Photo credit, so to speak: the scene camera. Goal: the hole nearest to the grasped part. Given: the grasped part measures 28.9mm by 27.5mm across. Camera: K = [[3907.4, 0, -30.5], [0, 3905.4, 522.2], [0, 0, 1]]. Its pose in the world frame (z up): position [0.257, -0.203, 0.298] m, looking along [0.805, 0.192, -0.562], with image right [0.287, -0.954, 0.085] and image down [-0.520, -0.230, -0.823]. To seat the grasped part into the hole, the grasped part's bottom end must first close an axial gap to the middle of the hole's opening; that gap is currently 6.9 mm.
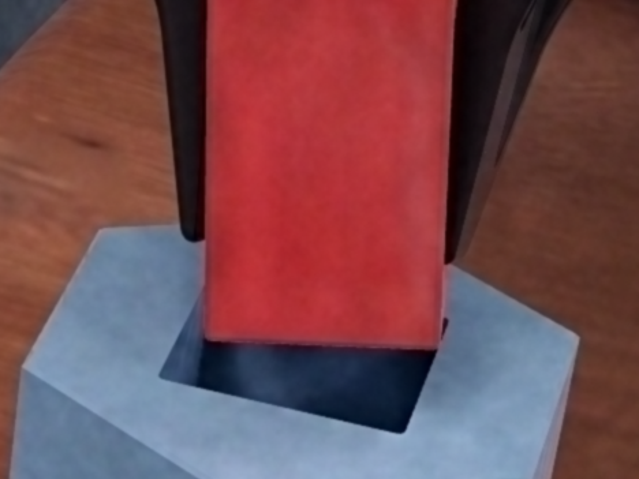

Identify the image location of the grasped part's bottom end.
x=328, y=306
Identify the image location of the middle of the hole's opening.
x=306, y=347
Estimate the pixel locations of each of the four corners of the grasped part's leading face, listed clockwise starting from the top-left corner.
x=223, y=263, x=448, y=271, x=439, y=352, x=203, y=342
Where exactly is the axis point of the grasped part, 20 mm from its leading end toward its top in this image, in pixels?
x=332, y=155
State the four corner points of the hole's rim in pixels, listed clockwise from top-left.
x=214, y=265, x=450, y=318, x=404, y=435, x=156, y=378
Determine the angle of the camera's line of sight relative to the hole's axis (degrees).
59
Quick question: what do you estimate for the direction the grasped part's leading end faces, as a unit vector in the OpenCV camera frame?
[0.02, 0.91, 0.42]
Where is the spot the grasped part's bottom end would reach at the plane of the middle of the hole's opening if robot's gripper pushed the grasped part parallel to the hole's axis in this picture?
x=321, y=353
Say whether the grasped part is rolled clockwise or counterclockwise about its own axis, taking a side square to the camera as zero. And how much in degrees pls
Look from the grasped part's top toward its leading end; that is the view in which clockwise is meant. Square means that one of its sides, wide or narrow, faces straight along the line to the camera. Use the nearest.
3° clockwise
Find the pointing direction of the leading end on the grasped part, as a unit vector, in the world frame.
[-0.13, -0.14, -0.98]
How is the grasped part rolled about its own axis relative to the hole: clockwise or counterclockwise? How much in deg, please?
8° counterclockwise
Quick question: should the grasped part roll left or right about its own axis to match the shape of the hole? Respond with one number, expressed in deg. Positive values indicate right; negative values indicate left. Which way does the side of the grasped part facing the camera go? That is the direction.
-8
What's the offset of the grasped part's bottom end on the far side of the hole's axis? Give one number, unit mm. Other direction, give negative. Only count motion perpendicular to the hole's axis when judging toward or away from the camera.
-1
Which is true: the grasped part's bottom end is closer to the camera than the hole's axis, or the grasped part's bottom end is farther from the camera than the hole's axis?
closer
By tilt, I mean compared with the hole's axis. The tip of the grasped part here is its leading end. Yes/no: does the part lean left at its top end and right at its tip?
yes
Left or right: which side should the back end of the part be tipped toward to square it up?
Right
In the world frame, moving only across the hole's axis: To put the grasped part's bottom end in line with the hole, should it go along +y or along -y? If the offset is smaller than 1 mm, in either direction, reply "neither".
+y
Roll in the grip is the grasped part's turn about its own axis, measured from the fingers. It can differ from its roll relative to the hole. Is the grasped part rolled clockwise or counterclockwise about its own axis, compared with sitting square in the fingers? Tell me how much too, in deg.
8° counterclockwise
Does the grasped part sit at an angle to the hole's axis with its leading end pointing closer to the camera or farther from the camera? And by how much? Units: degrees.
9° closer
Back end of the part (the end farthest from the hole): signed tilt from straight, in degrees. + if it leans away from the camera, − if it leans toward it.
9°
